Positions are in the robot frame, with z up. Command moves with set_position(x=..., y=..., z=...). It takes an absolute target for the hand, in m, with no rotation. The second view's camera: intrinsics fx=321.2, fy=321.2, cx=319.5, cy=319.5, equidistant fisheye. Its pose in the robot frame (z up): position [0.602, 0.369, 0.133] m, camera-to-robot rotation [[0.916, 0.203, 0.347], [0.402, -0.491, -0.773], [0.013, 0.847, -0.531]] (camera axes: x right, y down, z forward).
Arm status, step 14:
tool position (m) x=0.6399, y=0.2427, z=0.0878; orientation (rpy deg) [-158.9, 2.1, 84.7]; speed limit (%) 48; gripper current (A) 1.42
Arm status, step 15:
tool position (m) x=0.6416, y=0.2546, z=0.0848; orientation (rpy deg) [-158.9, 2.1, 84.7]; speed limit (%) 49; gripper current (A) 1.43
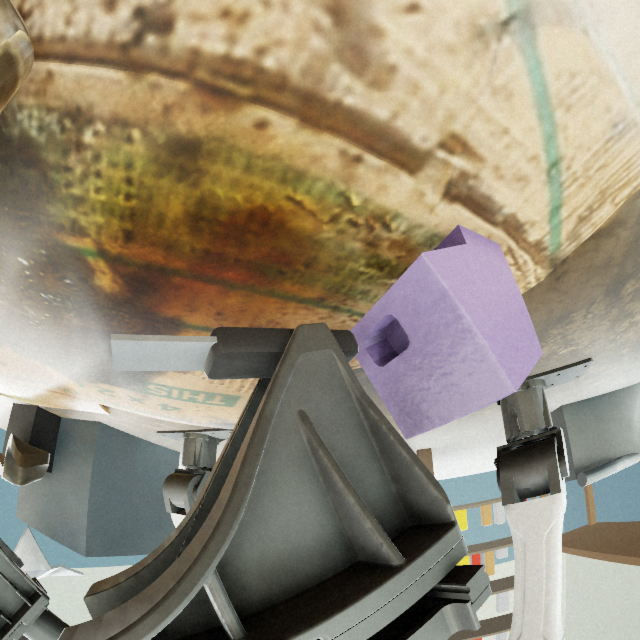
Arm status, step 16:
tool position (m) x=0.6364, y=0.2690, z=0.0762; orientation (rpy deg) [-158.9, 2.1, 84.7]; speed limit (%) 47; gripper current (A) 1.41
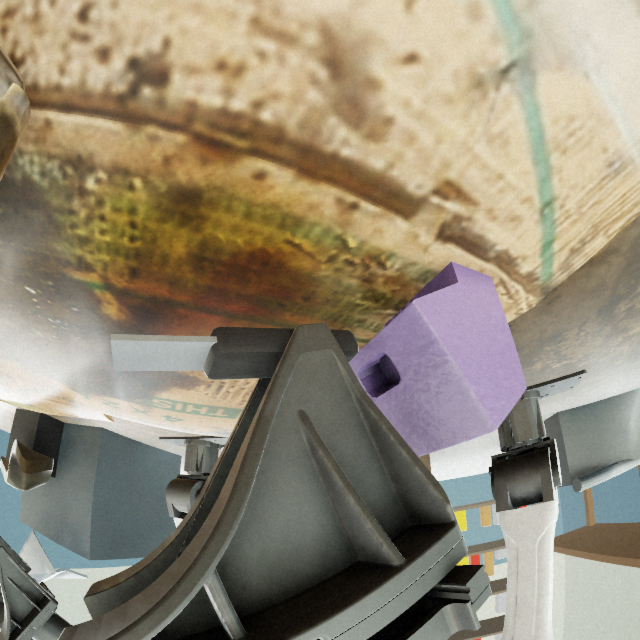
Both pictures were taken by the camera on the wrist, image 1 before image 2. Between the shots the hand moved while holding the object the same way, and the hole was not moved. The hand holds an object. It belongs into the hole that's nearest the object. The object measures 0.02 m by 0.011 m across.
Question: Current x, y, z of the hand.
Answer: x=0.6364, y=0.2690, z=0.0762
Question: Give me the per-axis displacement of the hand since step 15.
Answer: x=-0.0052, y=0.0144, z=-0.0086
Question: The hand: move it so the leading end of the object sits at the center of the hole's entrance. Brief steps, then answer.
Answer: Now at x=0.6364, y=0.2690, z=0.0762
Move by x=0.0180, y=-0.0059, z=0.0056
x: 0.6364 + 0.0180 = 0.6544
y: 0.2690 - 0.0059 = 0.2631
z: 0.0762 + 0.0056 = 0.0818
Answer: set_position(x=0.6544, y=0.2631, z=0.0818)
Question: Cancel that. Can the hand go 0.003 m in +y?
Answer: set_position(x=0.6364, y=0.2720, z=0.0762)
